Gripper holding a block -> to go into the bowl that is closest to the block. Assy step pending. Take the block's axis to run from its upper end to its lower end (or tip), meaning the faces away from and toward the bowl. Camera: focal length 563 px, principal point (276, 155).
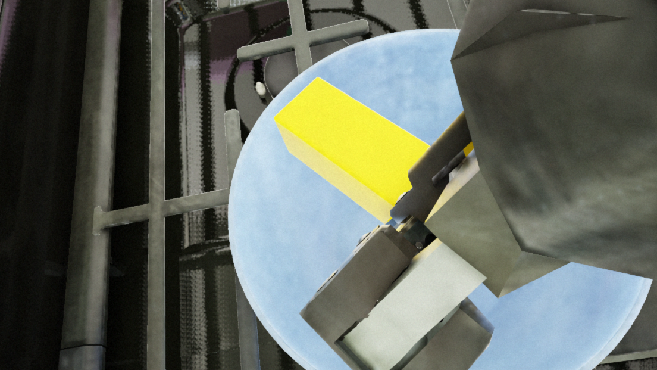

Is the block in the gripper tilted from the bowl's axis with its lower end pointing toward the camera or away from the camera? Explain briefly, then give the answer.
Lower end at (378, 180)
20 mm back along its center line: (371, 153)
If it were straight, that would be at (374, 157)
The difference has a component of 4.6 px away from the camera
At about 2.39 px/mm, that's 4.6 / 2.39 = 1.9 mm
Its upper end leans asin(1.9 / 20) = 5° that way, so its lower end points toward the camera
=> Toward

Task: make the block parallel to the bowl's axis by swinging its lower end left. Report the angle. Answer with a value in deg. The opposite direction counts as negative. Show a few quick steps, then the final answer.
Lower end at (378, 180)
20 mm back along its center line: (371, 153)
If it were straight, that would be at (374, 157)
The difference has a component of 3.4 px left
At about 2.73 px/mm, that's 3.4 / 2.73 = 1.2 mm
Its upper end leans asin(1.2 / 20) = 3° that way, so its lower end points right
=> 3

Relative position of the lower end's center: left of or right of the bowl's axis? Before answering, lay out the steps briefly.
Lower end at (378, 180), bowl at (422, 192)
Gap along the axis ≈ 13.0 mm
Pushed straight in, it lands at (379, 193)
Its miss has a component of 43.0 px left
Scale that way ≈ 2.45 px/mm
Offset = 43.0 / 2.45 = 17.6 mm
=> Left

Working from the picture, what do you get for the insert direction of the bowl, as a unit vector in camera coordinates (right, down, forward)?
[0.21, 0.46, 0.86]

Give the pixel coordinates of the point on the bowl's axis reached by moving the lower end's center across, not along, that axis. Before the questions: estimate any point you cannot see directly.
(423, 178)
